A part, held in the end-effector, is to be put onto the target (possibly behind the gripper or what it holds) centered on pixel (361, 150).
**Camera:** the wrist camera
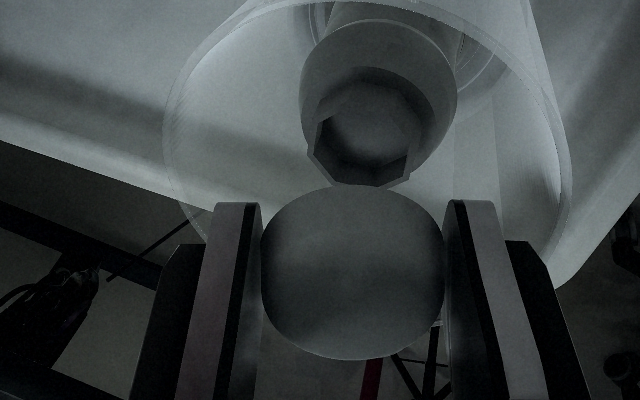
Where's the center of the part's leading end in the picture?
(351, 257)

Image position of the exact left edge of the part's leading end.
(259, 244)

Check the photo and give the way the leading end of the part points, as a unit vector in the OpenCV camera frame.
[0.02, -0.64, 0.77]

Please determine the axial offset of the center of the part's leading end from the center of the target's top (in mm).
35.9

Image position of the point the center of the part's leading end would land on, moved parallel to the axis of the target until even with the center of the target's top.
(381, 137)

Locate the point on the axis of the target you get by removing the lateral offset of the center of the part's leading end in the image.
(326, 268)

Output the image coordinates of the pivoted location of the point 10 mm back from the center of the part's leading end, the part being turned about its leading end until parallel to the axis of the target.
(339, 302)

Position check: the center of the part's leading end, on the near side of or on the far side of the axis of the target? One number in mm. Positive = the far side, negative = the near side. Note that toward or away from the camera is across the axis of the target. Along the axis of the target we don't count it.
-4.5

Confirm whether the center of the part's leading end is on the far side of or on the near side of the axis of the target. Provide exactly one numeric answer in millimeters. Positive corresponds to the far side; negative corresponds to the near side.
-4.5

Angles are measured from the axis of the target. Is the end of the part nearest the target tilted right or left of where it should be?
left

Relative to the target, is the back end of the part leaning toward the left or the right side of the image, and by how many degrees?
Toward the right side, 11 degrees

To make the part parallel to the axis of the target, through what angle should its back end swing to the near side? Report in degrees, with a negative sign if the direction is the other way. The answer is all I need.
-3
